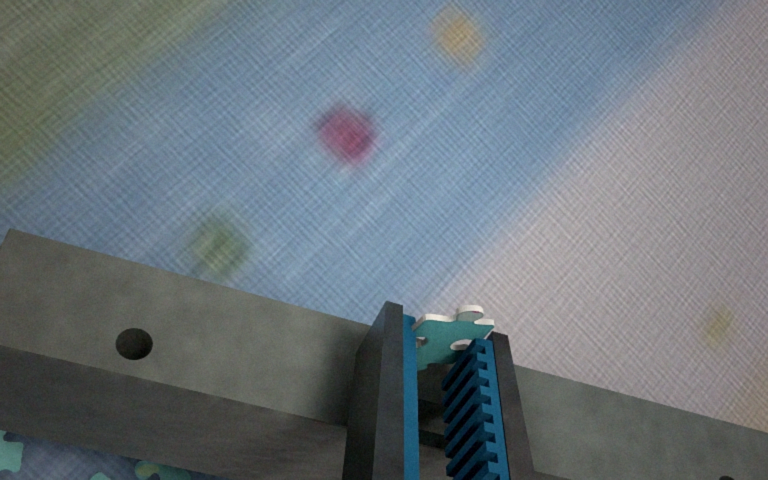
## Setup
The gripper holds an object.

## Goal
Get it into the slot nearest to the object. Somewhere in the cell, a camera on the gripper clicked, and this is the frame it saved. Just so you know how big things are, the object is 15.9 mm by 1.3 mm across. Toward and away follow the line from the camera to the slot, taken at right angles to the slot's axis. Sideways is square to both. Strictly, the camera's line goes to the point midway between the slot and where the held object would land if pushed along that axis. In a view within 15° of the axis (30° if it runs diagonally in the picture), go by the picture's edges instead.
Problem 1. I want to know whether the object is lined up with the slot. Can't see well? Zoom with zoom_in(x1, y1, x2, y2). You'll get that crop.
zoom_in(220, 150, 550, 480)
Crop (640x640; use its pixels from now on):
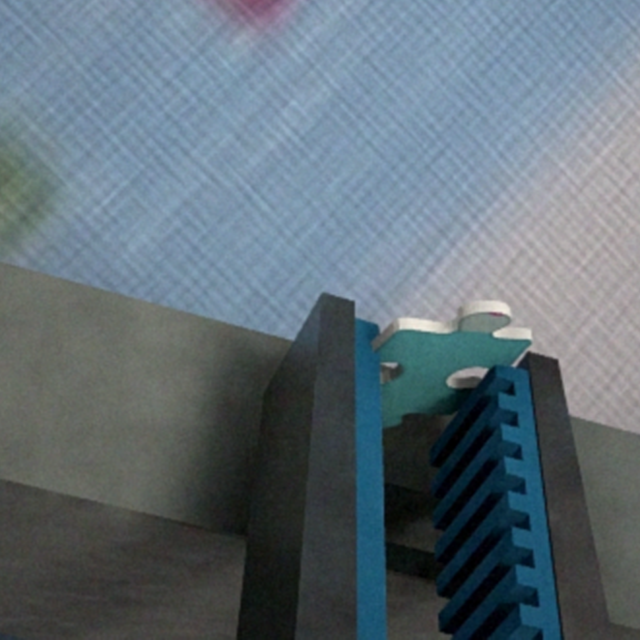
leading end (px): [370, 423]
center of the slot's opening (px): [468, 531]
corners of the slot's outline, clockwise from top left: [380, 480], [555, 524], [556, 582], [377, 539]
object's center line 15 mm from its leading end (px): [427, 367]
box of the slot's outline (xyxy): [377, 480, 556, 582]
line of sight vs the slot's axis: 35 deg
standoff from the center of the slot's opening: 4 mm
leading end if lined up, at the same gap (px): [482, 519]
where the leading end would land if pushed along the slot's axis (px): [358, 437]
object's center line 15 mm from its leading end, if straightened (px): [425, 358]
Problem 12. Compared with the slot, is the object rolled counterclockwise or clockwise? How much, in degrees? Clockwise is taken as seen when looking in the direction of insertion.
12 deg counterclockwise
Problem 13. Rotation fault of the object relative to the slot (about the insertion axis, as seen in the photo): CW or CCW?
CCW
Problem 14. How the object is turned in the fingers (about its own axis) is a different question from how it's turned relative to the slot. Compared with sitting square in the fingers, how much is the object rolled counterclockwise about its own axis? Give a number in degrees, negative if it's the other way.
+12
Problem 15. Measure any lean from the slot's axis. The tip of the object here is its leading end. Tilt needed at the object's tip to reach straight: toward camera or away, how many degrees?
Toward, 2°
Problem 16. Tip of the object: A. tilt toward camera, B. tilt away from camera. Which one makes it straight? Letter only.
A
